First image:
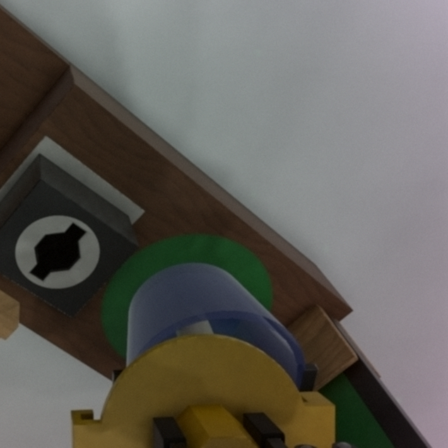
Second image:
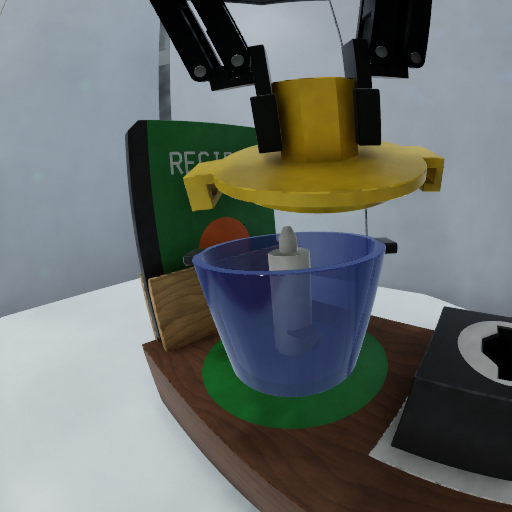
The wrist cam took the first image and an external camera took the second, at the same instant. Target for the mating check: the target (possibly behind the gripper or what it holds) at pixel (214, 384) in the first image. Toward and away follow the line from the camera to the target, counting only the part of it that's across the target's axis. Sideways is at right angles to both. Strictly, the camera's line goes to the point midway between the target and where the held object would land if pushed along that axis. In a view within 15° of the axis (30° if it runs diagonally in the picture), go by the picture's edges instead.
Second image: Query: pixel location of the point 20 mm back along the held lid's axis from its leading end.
(316, 129)
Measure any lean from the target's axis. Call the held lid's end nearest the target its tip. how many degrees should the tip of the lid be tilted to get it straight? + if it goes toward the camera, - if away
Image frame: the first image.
+21°
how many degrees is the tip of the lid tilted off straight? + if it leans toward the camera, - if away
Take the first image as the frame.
-21°
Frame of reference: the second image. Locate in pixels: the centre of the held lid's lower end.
(320, 187)
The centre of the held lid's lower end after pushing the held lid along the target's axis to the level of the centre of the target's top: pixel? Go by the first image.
(181, 384)
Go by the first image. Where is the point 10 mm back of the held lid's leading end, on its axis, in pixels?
(202, 437)
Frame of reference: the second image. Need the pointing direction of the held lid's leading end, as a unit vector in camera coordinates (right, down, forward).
[0.15, 0.81, 0.57]
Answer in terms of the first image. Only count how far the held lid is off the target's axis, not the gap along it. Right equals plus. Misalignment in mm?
-12 mm
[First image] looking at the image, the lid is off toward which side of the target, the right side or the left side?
the left side
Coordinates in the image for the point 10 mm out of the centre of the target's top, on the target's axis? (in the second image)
(286, 217)
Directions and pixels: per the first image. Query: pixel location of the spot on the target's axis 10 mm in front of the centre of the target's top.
(222, 403)
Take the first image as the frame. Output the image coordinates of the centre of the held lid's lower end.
(194, 424)
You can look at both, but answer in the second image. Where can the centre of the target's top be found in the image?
(289, 245)
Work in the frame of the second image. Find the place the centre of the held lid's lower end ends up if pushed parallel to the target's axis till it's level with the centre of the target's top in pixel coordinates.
(324, 243)
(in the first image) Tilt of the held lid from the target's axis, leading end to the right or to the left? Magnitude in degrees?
8 deg left
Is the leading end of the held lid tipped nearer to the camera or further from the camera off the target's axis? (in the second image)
Further
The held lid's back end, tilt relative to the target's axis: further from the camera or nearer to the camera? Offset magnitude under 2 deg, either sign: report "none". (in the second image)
Nearer
